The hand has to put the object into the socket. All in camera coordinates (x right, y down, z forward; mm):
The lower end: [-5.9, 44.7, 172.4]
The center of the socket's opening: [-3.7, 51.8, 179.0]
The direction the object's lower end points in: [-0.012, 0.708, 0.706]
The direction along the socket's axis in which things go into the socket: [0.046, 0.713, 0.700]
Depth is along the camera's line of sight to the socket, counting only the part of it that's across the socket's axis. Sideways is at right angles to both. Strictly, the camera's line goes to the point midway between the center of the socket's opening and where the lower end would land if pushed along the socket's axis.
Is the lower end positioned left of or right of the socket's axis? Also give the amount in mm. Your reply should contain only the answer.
left, 1.7 mm
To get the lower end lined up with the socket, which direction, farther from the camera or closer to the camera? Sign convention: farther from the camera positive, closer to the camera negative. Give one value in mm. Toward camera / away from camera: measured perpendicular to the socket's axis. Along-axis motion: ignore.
-0.4
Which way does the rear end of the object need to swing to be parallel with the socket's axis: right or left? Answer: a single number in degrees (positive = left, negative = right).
3.2
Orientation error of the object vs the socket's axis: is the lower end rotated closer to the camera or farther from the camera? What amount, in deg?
farther, 0.9 deg
